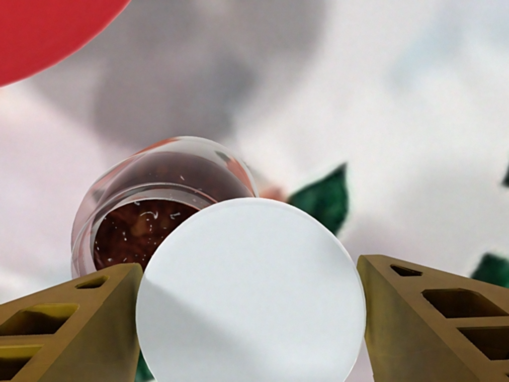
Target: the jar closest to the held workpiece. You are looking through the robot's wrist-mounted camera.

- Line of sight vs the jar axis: 31°
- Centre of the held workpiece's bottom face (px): (251, 302)
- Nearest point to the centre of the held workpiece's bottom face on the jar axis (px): (151, 294)
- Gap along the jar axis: 9.6 mm
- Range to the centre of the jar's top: 11.3 cm
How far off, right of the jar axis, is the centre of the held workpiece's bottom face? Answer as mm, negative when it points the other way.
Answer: 26.5
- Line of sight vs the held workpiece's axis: 19°
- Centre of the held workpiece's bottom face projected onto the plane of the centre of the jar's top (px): (250, 283)
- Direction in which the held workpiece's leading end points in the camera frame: [-0.02, -0.03, 1.00]
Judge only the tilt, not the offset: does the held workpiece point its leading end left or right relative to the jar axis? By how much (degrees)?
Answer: Right, 4°
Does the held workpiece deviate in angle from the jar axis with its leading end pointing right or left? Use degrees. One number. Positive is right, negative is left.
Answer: 4
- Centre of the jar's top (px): (159, 276)
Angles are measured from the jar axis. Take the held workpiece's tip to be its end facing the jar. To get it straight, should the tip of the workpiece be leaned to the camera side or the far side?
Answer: Lean it 14° to the camera side.
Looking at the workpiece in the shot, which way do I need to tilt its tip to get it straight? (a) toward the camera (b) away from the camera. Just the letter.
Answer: a
